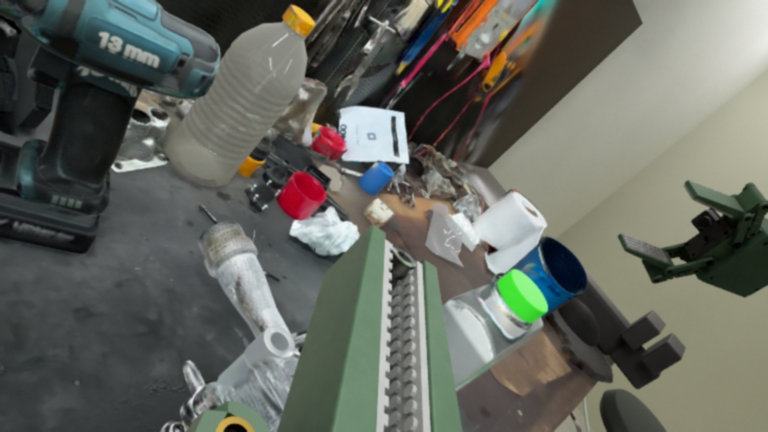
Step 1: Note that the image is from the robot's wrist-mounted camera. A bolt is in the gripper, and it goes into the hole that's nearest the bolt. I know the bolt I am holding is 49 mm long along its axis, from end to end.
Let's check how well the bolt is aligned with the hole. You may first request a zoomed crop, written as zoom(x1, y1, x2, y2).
zoom(250, 290, 360, 400)
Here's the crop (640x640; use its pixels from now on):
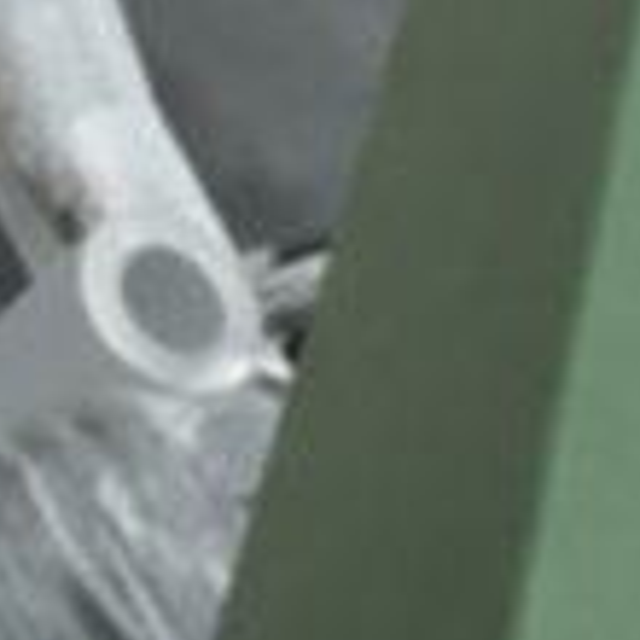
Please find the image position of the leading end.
(318, 372)
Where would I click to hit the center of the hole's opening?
(174, 297)
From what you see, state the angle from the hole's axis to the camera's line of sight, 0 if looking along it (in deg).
48
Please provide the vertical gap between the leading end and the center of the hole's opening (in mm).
1.5
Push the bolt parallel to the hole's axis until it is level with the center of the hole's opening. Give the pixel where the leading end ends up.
(302, 386)
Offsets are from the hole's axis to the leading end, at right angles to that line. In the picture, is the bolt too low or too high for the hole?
It's too low in the picture.
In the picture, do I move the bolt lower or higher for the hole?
Move it higher in the picture.
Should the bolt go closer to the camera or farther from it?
Closer
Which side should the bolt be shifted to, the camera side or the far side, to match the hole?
The camera side, 2.7 mm.
